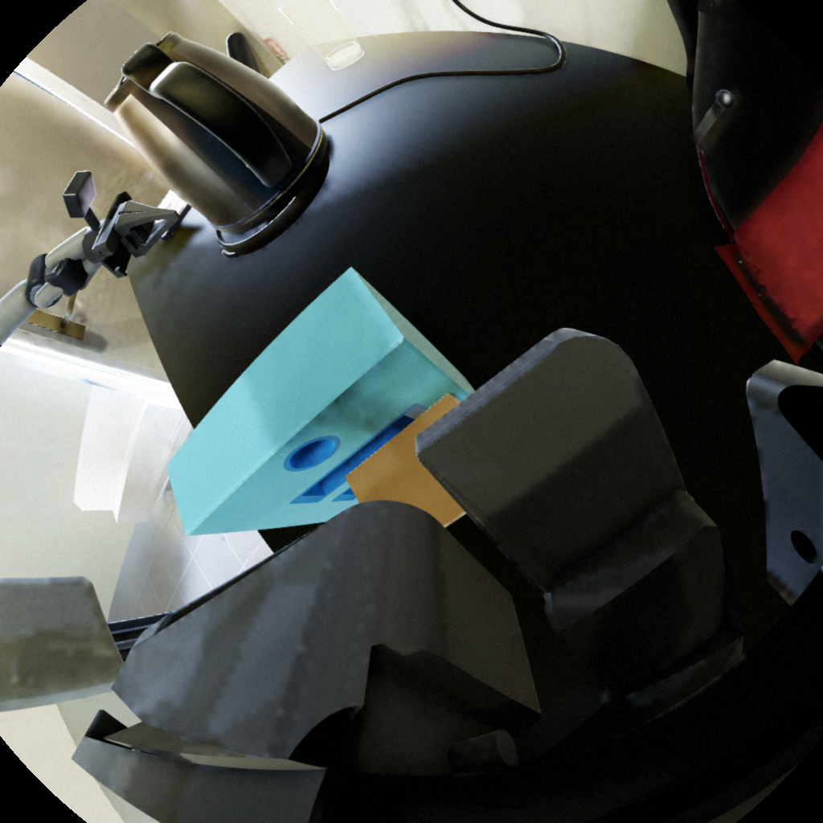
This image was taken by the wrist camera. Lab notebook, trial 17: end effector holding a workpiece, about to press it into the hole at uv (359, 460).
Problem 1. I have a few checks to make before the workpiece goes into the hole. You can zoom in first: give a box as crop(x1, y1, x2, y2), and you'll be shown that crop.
crop(250, 280, 590, 620)
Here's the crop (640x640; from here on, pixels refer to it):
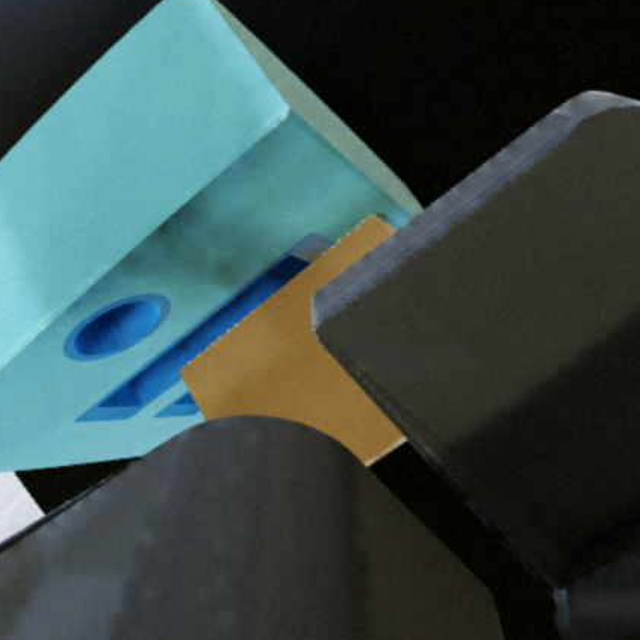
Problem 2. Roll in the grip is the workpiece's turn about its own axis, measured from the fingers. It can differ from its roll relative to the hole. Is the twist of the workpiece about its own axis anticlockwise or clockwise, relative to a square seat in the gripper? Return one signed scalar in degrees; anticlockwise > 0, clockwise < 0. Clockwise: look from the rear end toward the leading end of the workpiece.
2
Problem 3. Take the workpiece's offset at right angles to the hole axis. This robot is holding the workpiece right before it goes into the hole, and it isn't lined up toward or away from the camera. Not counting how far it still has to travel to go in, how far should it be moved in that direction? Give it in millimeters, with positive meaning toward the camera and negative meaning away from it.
-4.7 mm
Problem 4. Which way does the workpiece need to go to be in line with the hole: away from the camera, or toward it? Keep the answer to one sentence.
It needs to go away from the camera.
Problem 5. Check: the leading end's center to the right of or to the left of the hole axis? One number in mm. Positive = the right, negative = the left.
16.6
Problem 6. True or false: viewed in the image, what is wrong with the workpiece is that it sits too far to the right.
True
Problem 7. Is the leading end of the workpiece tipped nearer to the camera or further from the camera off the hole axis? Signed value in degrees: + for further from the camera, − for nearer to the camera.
0
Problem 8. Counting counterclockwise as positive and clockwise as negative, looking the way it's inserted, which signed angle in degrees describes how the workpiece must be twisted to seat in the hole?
-2°
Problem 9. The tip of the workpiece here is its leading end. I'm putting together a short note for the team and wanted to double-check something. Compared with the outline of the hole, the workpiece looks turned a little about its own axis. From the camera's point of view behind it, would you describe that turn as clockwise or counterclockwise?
Counterclockwise
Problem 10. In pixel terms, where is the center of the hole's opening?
(206, 339)
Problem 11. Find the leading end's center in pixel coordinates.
(283, 299)
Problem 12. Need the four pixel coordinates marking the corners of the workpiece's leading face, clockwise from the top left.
(176, 370), (371, 212), (393, 225), (211, 370)
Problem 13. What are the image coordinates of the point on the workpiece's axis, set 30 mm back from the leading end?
(370, 435)
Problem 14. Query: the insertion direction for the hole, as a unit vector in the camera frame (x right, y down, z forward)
[-0.51, -0.78, 0.37]
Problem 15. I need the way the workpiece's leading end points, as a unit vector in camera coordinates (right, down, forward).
[-0.52, -0.77, 0.37]
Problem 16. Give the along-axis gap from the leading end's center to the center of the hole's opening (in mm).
2.5 mm
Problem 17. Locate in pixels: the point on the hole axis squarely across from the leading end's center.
(212, 350)
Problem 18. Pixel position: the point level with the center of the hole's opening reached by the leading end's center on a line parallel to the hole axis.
(277, 288)
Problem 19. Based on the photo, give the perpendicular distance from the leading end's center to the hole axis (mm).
17.2 mm
